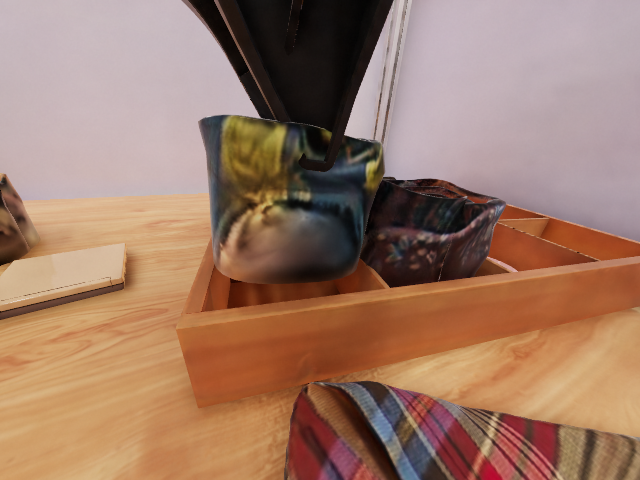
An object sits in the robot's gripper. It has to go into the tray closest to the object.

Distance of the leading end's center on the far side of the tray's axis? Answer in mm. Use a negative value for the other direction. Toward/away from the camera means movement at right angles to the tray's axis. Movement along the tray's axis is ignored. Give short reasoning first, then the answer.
Leading end at (287, 244), tray at (290, 255)
Gap along the axis ≈ 4.4 mm
Pushed straight in, it lands at (287, 251)
Its miss has a component of 4.4 px to the far side
Scale that way ≈ 0.8 px/mm
Offset = 4.4 / 0.8 = 5.5 mm
Answer: +5.5
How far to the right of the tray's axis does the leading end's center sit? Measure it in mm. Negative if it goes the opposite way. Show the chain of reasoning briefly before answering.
Leading end at (287, 244), tray at (290, 255)
Gap along the axis ≈ 4.4 mm
Pushed straight in, it lands at (287, 251)
Its miss has a component of 3.3 px left
Scale that way ≈ 1.68 px/mm
Offset = 3.3 / 1.68 = 2.0 mm
Answer: -2.0
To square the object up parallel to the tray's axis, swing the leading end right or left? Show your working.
Leading end at (287, 244)
50 mm back along its center line: (293, 157)
If it were straight, that would be at (287, 156)
The difference has a component of 6.2 px right
At about 1.97 px/mm, that's 6.2 / 1.97 = 3.1 mm
Its rear end leans asin(3.1 / 50) = 4° that way, so its leading end points left
Answer: Right
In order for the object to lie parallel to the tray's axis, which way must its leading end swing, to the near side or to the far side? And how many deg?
0 degrees
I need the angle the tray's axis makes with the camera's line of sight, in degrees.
61
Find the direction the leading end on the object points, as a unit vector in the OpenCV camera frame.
[-0.13, 0.91, 0.41]
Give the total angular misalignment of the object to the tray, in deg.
4
